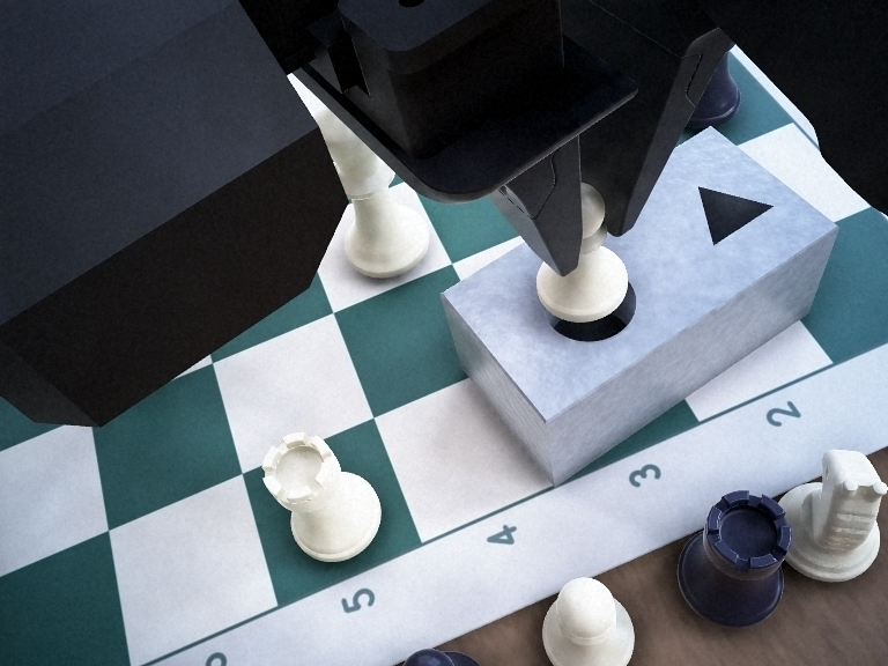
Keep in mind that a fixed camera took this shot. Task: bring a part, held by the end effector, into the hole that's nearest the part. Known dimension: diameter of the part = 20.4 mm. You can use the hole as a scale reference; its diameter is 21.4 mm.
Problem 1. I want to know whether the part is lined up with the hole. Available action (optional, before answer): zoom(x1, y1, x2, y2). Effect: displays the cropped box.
zoom(520, 200, 700, 380)
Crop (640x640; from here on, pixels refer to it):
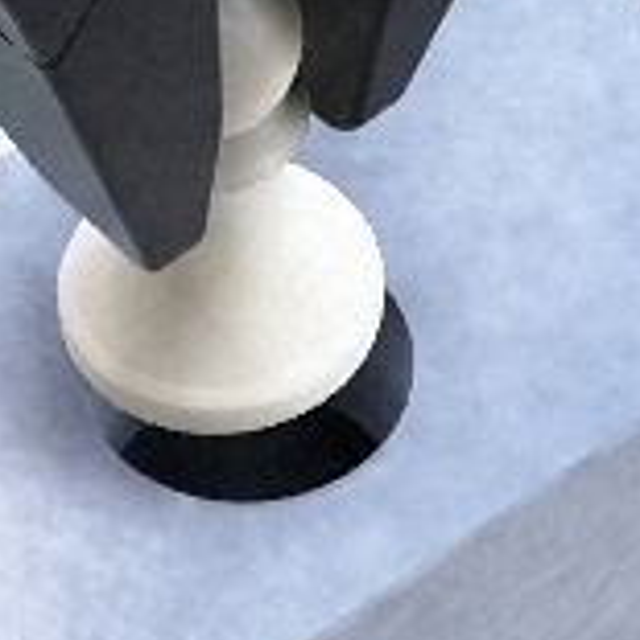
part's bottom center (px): [220, 309]
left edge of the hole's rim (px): [79, 369]
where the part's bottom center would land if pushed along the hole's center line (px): [221, 336]
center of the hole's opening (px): [245, 362]
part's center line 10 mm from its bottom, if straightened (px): [216, 217]
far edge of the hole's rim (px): [239, 229]
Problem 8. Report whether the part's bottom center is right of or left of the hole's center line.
left
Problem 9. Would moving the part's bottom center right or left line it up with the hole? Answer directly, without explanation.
right
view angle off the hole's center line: 34°
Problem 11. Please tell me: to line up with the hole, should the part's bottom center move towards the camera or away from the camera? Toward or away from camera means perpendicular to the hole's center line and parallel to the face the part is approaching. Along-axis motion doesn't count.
towards
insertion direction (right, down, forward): [0.16, 0.52, 0.84]
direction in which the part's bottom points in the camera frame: [0.18, 0.54, 0.82]
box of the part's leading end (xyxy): [61, 185, 381, 440]
